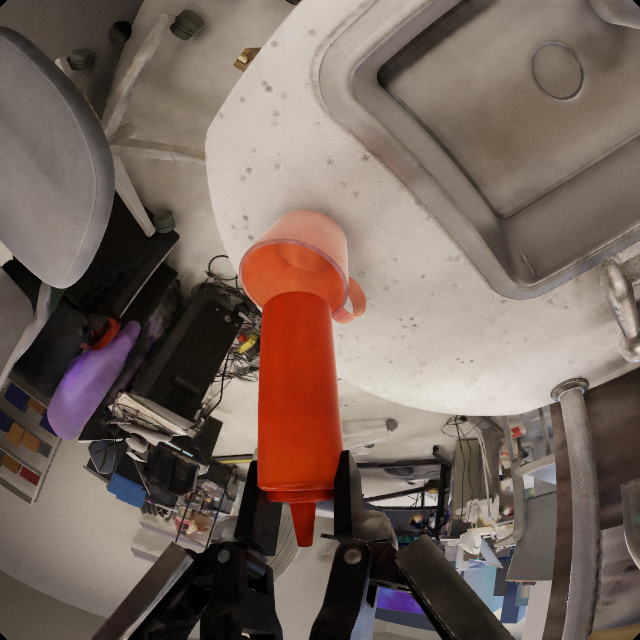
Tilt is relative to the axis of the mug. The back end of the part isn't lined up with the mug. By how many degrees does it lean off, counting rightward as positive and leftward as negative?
+16°
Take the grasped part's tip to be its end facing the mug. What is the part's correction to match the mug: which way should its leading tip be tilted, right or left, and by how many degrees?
Right, 16 degrees
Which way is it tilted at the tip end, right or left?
left
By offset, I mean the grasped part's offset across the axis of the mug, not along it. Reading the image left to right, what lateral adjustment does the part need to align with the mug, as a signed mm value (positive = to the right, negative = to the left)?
-6.1 mm
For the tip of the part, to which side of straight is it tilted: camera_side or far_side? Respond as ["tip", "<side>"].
["tip", "camera_side"]
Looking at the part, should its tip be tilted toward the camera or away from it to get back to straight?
away
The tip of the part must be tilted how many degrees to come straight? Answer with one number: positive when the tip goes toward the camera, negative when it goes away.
-3°
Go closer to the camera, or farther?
Closer.
